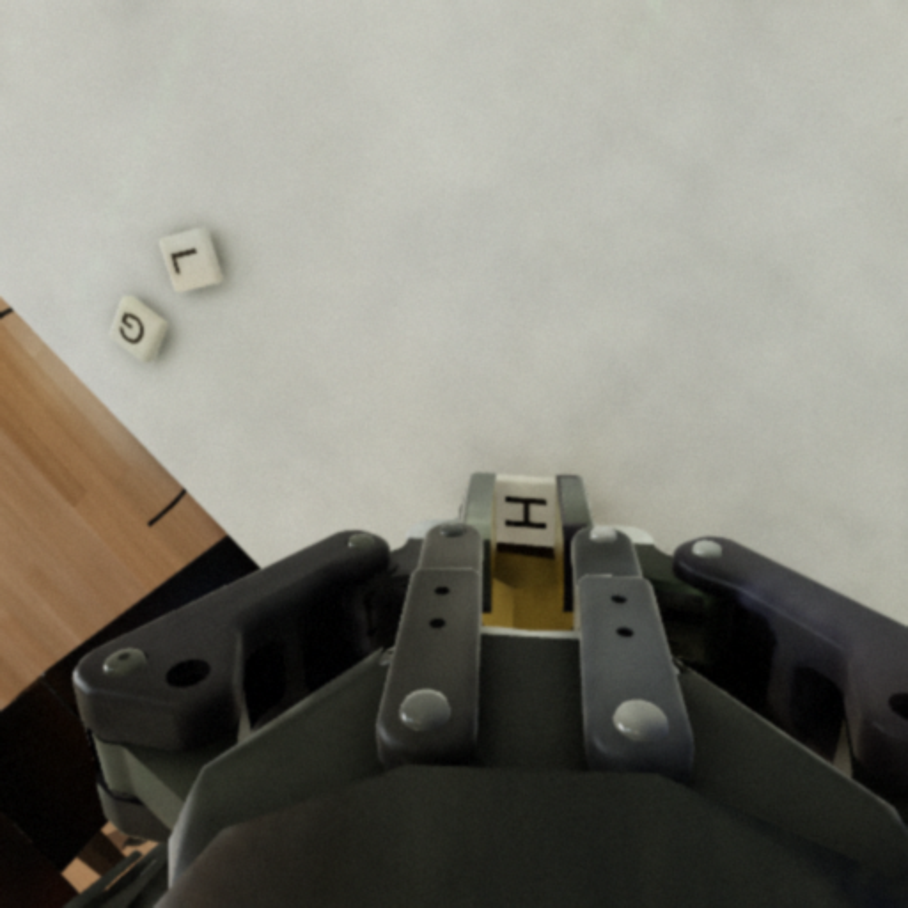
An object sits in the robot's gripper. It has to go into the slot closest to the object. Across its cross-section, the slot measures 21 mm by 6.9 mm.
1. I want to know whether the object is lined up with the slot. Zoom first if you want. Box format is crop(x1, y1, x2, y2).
crop(430, 400, 610, 580)
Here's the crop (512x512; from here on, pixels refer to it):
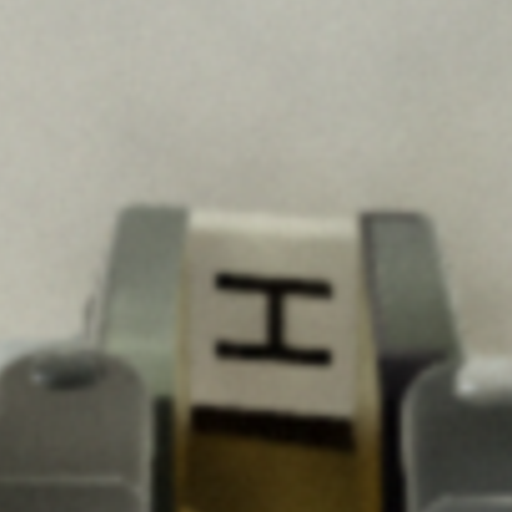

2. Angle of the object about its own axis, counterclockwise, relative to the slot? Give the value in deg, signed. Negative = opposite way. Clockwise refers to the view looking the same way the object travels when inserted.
3.0

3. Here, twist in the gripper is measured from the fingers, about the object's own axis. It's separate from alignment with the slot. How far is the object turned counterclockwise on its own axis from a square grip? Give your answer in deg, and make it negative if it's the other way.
-8.4

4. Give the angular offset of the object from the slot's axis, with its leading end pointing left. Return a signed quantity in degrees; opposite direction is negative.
-1.2

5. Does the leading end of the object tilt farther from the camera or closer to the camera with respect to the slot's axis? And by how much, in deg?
Closer, 0.6°

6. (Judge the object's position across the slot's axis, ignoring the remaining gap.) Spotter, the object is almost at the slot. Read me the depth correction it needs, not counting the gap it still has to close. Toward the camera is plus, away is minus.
+3.0 mm

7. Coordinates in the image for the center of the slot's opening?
(285, 423)

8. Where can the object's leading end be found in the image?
(279, 403)

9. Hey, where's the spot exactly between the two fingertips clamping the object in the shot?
(276, 287)

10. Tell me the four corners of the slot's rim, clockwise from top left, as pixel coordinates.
(187, 392), (400, 421), (390, 456), (170, 425)

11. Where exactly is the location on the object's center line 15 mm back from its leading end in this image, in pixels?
(280, 261)

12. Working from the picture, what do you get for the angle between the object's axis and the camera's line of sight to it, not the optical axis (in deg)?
62.3°

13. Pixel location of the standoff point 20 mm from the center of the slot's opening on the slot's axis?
(292, 230)

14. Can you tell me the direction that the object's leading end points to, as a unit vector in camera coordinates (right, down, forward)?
[0.03, 0.94, 0.34]

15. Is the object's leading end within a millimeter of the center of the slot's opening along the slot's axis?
Yes

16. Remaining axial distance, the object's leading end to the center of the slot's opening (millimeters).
0.5 mm

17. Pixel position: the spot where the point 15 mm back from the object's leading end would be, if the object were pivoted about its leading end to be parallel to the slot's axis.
(283, 261)

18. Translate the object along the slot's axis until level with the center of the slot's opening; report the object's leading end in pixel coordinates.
(279, 408)
